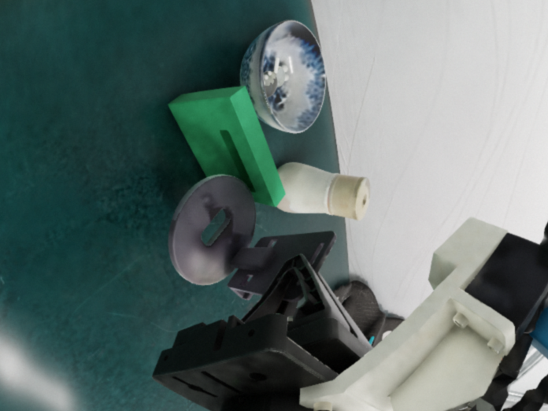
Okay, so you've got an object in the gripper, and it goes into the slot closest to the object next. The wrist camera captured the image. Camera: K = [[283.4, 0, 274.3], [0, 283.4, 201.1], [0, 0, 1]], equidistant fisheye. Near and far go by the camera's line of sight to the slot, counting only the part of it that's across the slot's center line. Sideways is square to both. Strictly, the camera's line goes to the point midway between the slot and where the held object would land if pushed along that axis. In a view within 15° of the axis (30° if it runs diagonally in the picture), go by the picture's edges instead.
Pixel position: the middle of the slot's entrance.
(238, 163)
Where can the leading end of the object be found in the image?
(249, 192)
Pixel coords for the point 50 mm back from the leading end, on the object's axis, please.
(212, 237)
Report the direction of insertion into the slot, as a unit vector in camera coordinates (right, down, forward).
[0.51, -0.68, 0.52]
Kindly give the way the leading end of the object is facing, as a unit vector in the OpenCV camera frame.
[0.51, -0.69, 0.51]
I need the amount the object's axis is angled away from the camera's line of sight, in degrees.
61.2 degrees
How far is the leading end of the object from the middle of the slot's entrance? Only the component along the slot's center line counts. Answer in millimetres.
4 mm
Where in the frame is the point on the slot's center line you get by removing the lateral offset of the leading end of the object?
(235, 166)
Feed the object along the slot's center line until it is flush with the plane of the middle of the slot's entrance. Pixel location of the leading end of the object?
(251, 189)
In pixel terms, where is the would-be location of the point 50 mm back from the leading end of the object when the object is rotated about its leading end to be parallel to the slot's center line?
(212, 236)
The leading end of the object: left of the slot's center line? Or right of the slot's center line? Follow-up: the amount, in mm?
Right, 22 mm
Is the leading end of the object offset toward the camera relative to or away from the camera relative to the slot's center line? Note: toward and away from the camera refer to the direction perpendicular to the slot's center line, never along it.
Away
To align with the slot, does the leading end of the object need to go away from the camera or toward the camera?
Toward
